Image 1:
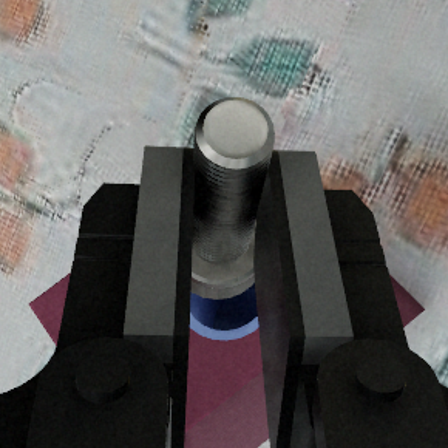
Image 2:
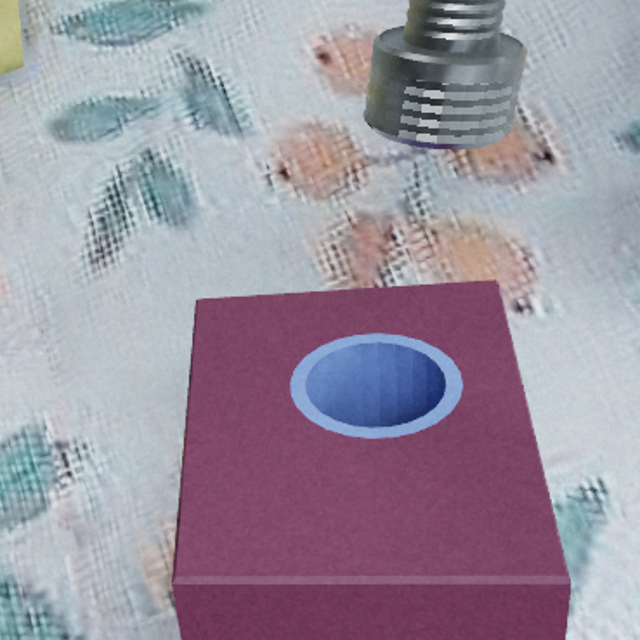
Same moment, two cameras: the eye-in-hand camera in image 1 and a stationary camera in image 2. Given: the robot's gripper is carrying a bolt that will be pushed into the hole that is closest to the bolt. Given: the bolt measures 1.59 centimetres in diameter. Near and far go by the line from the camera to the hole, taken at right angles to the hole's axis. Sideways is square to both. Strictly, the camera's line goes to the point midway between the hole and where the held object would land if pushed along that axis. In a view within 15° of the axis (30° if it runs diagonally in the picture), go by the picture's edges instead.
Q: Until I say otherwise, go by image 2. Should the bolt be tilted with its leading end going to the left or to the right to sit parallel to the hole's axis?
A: right
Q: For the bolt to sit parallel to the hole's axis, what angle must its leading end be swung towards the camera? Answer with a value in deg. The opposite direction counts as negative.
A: -11
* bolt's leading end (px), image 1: (217, 254)
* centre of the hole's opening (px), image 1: (226, 288)
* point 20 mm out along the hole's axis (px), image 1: (207, 256)
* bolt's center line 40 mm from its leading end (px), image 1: (231, 160)
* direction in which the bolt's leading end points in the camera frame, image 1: [-0.12, 0.40, 0.91]
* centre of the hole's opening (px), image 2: (374, 383)
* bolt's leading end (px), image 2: (435, 129)
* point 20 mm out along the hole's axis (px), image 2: (370, 256)
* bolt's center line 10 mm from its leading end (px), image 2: (450, 40)
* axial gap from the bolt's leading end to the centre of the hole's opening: 36.1 mm
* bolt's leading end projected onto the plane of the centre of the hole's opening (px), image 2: (433, 376)
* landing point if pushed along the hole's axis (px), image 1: (251, 312)
